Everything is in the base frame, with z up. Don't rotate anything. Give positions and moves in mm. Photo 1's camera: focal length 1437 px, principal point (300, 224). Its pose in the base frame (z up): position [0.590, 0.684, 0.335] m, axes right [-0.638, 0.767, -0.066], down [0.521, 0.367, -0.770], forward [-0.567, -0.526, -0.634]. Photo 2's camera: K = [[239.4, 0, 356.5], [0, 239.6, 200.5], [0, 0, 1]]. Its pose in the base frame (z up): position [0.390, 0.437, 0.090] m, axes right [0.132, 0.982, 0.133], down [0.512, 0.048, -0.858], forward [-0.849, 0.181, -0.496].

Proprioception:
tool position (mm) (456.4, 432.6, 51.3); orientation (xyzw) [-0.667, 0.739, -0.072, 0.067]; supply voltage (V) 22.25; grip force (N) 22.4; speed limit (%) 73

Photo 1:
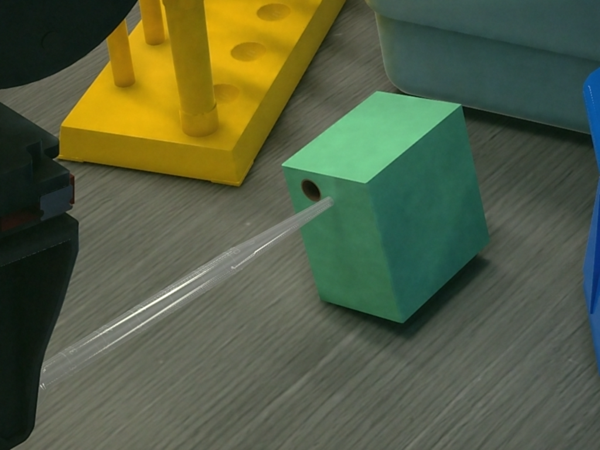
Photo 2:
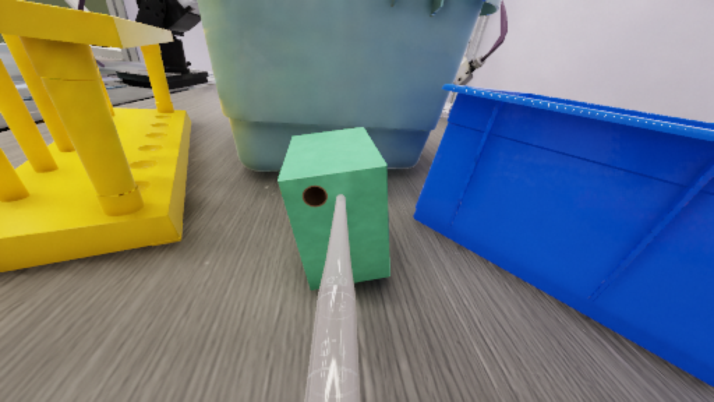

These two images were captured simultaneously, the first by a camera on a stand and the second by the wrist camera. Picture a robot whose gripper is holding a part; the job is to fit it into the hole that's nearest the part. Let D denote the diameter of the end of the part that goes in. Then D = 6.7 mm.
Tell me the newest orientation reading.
[-0.667, 0.739, -0.072, 0.067]
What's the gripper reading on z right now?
51.3 mm
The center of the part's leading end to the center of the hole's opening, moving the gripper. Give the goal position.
(455.5, 423.8, 51.0)
